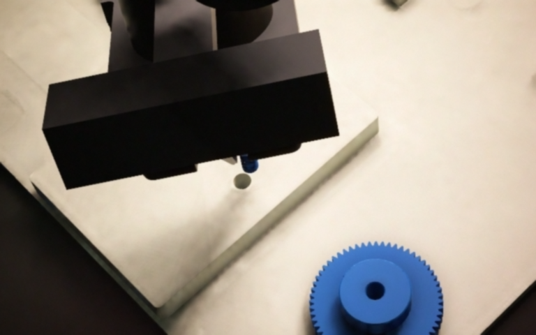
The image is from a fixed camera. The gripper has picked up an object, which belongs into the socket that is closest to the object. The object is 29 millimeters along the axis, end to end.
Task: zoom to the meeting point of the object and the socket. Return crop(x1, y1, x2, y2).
crop(210, 120, 310, 220)
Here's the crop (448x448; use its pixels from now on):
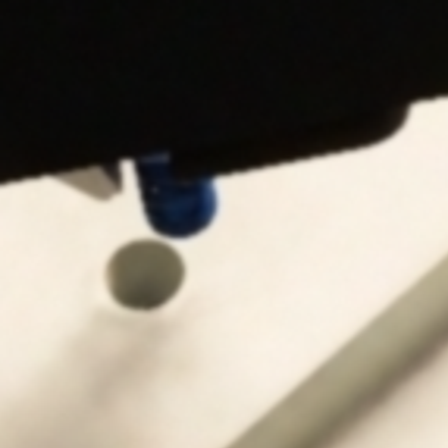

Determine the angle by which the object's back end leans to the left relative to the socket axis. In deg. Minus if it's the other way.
-1

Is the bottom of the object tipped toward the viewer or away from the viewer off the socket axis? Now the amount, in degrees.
Away, 2 degrees

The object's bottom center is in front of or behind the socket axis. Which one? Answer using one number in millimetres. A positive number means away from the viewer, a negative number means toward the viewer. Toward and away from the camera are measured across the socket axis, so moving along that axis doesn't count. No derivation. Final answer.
0.3

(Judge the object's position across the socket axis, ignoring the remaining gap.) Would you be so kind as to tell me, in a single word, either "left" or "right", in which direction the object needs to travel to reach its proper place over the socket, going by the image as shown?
left

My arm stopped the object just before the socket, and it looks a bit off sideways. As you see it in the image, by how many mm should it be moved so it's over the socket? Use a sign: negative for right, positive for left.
+5.8 mm
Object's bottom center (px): (181, 208)
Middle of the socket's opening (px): (144, 274)
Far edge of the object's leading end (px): (173, 177)
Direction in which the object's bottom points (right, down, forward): [0.10, 0.49, 0.86]
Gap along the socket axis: 10.8 mm
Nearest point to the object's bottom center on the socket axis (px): (130, 224)
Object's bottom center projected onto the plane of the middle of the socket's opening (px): (194, 258)
